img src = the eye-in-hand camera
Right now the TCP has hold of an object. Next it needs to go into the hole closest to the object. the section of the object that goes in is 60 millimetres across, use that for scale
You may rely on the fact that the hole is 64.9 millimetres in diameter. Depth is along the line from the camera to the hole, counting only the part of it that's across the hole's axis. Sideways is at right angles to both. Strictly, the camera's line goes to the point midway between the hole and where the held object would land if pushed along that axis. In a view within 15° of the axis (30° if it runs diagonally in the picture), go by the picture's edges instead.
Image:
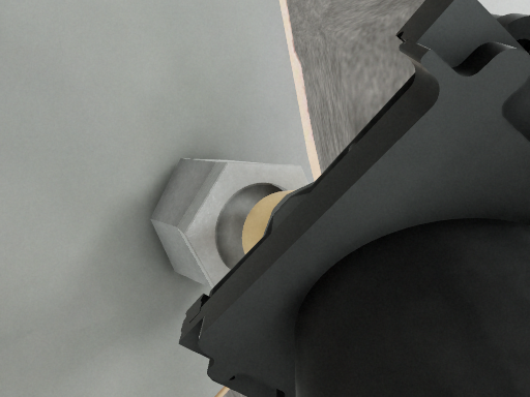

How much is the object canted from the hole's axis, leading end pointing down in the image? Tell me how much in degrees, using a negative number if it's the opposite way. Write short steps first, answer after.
Leading end at (282, 234)
10 mm back along its center line: (289, 237)
If it were straight, that would be at (289, 237)
The difference has a component of 0.2 px down in the image
At about 1.59 px/mm, that's 0.2 / 1.59 = 0.1 mm
Its rear end leans asin(0.1 / 10) = 1° that way, so its leading end points up in the image
Answer: -1

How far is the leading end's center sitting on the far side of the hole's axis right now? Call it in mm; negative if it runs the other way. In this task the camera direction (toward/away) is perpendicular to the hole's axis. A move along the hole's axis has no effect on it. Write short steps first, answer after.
Leading end at (282, 234), hole at (263, 231)
Gap along the axis ≈ 5.8 mm
Pushed straight in, it lands at (278, 233)
Its miss has a component of 15.1 px away from the camera
Scale that way ≈ 1.35 px/mm
Offset = 15.1 / 1.35 = 11.2 mm
Answer: 11.2
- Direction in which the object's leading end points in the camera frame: [-0.38, -0.10, 0.92]
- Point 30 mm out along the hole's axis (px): (282, 240)
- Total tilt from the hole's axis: 1°
